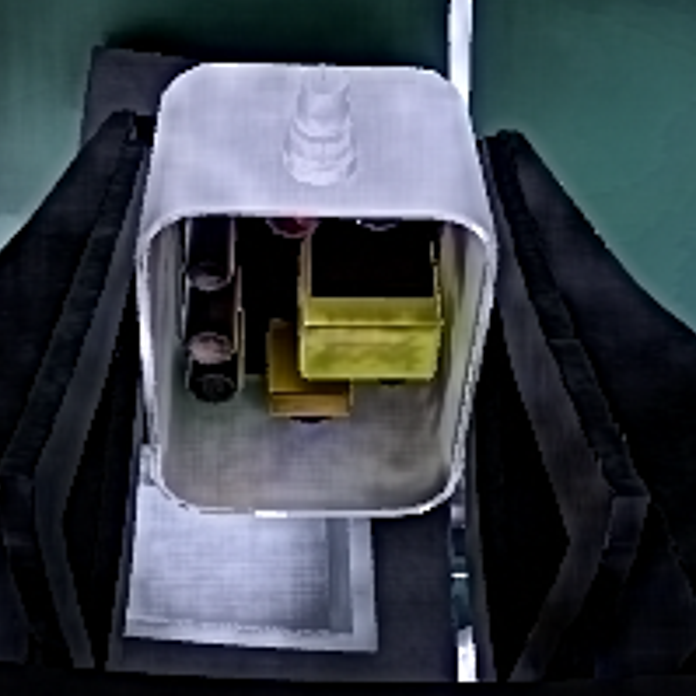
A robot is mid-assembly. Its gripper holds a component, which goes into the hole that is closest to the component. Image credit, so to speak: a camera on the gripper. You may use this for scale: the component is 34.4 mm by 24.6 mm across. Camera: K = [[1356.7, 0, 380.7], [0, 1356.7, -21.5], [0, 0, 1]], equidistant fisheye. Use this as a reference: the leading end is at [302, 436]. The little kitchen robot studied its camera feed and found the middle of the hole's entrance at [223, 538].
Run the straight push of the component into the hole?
Not yet. Tilt the component's tail end 12 degrees to the right and 11 degrees toward the viewer, pivoting on its leading end. Move the component 4 mm to the left and 6 mm toward the viewer. Then slide it straight in.

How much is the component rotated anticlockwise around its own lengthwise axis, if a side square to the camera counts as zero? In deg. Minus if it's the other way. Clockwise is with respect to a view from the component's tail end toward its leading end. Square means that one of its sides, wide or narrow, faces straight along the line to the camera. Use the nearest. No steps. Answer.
3
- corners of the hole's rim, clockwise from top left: [100, 440], [350, 464], [352, 634], [86, 614]
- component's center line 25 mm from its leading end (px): [309, 295]
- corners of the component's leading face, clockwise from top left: [189, 360], [413, 363], [428, 517], [180, 514]
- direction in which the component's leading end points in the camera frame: [-0.07, 0.84, 0.53]
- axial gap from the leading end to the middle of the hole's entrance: 26 mm
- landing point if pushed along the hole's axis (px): [269, 510]
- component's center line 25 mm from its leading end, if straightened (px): [344, 342]
